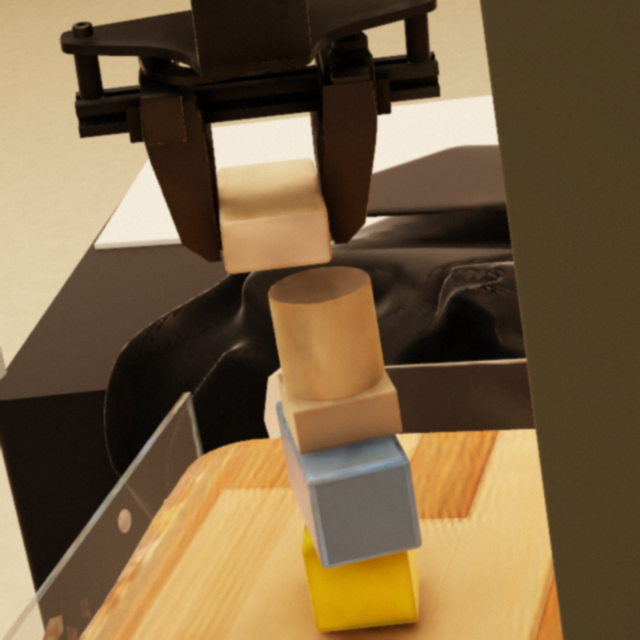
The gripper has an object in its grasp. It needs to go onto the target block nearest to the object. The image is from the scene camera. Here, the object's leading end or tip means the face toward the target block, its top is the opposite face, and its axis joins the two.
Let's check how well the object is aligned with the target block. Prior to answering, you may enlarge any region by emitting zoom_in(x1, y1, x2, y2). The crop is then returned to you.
zoom_in(120, 110, 400, 390)
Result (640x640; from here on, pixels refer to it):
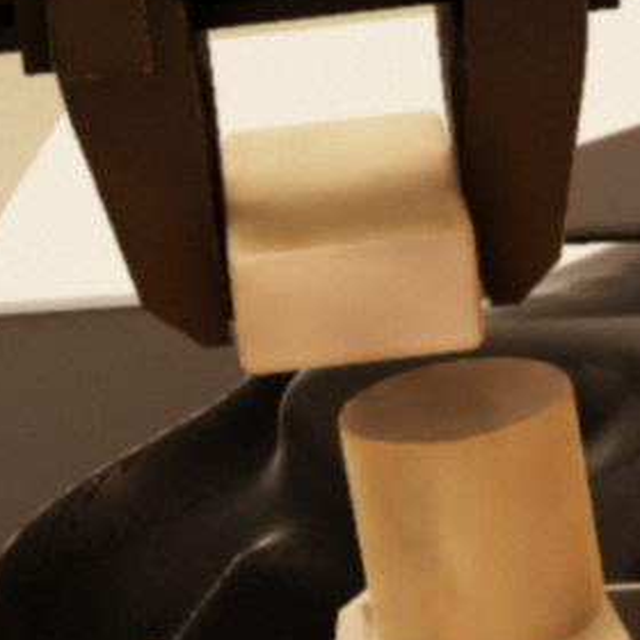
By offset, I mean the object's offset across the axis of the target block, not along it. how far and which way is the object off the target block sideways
10.2 mm left
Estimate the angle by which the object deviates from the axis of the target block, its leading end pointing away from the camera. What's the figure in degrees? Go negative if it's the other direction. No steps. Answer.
-3
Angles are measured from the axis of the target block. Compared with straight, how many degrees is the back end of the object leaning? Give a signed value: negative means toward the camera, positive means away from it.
+3°
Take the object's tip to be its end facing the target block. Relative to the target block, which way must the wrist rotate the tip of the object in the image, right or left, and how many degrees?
Right, 3 degrees
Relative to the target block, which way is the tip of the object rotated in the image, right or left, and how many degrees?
Left, 3 degrees
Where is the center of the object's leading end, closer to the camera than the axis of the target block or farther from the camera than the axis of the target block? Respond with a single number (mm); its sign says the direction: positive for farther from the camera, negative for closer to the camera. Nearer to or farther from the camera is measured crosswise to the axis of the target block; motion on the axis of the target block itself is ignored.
9.8
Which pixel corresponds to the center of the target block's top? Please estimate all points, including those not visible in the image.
(454, 399)
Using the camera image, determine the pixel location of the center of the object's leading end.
(353, 296)
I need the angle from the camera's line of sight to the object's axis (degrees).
74 degrees
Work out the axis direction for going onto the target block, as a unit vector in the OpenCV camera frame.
[0.16, 0.92, 0.36]
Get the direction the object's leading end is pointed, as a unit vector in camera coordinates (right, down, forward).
[0.10, 0.95, 0.31]
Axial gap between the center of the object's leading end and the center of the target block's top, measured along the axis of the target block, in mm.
12.1 mm
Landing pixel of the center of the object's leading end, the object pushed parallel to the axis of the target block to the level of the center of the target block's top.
(369, 386)
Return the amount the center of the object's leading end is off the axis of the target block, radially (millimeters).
14.1 mm
